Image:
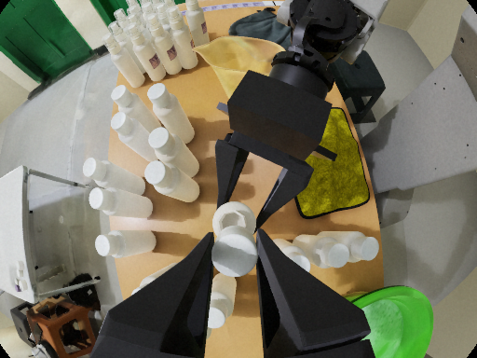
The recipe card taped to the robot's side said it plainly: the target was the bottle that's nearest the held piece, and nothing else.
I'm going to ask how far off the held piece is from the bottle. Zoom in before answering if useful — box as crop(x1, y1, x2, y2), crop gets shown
crop(180, 180, 280, 280)
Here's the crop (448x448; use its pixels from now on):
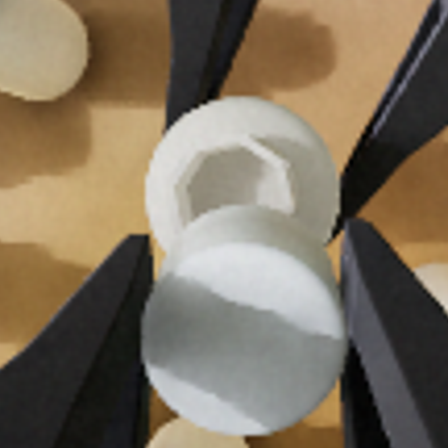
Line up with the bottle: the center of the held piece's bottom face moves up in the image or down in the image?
up
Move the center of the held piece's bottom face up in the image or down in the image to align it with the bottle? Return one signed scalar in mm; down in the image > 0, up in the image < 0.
-13.0
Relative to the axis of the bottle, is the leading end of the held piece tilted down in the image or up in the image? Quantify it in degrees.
10.0° up
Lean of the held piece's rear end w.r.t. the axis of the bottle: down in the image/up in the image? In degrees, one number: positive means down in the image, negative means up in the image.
10.0
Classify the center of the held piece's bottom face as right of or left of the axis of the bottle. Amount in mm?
3.3 mm right
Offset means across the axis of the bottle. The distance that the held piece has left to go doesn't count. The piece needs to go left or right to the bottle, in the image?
Left
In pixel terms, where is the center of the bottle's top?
(229, 197)
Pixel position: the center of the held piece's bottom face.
(247, 290)
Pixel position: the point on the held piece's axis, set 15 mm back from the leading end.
(245, 324)
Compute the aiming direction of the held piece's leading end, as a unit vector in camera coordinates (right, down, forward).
[0.00, 0.03, 1.00]
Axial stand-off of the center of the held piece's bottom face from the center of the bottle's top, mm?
Can't tell exactly from nearly end-on: about 0 to 14 mm. A look from the side would help.
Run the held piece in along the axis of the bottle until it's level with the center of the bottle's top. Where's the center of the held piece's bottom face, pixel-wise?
(250, 282)
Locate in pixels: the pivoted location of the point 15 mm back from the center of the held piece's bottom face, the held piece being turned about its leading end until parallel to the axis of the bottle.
(240, 304)
